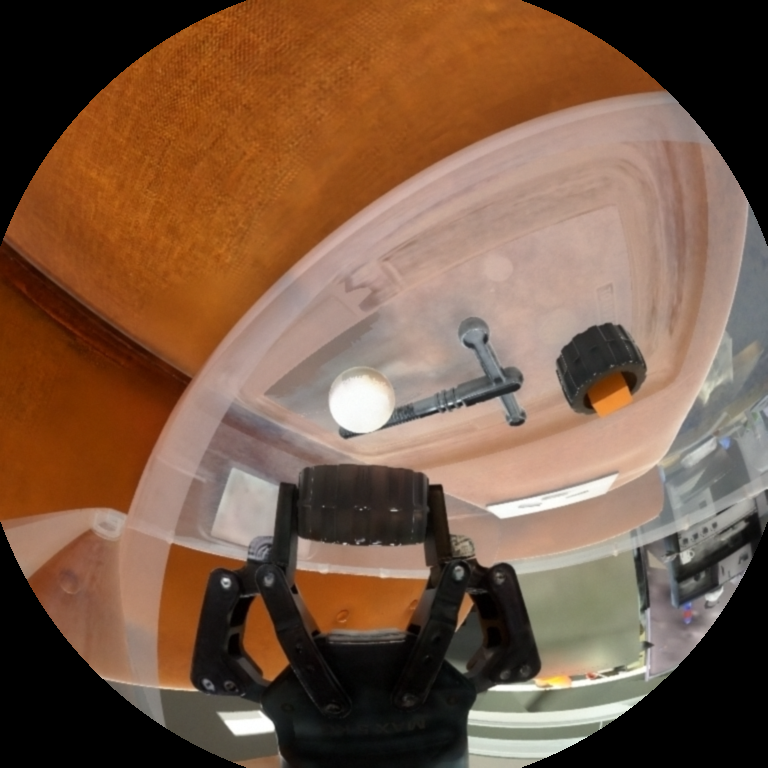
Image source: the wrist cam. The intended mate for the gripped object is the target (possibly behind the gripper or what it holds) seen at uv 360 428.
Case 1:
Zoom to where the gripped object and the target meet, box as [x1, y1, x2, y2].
[260, 390, 450, 580]
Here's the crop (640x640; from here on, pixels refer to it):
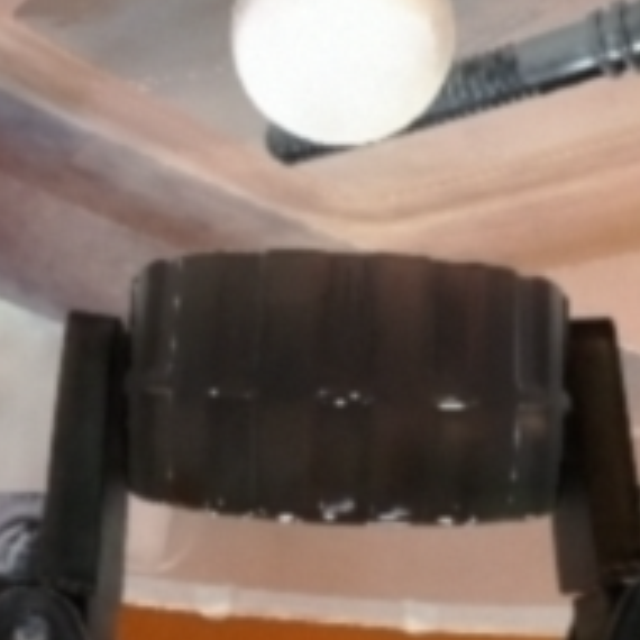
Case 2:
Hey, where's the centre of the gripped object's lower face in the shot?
(350, 292)
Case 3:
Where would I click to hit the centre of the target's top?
(338, 129)
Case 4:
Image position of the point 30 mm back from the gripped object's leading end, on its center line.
(342, 502)
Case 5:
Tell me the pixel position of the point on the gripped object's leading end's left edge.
(137, 277)
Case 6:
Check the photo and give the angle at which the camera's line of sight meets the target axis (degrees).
62°
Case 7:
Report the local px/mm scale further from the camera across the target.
3.1
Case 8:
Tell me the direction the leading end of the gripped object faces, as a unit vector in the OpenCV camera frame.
[0.02, -0.87, 0.49]
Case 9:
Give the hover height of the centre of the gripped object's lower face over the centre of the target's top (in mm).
26 mm
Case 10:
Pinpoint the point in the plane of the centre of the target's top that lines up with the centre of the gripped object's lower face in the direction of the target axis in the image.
(355, 132)
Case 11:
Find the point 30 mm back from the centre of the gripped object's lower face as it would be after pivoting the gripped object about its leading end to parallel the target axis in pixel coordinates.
(345, 501)
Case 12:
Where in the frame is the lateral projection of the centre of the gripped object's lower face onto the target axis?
(331, 290)
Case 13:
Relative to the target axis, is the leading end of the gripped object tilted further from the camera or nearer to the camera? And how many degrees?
Nearer, 9°
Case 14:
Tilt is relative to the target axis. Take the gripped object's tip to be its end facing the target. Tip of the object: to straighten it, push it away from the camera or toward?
Away
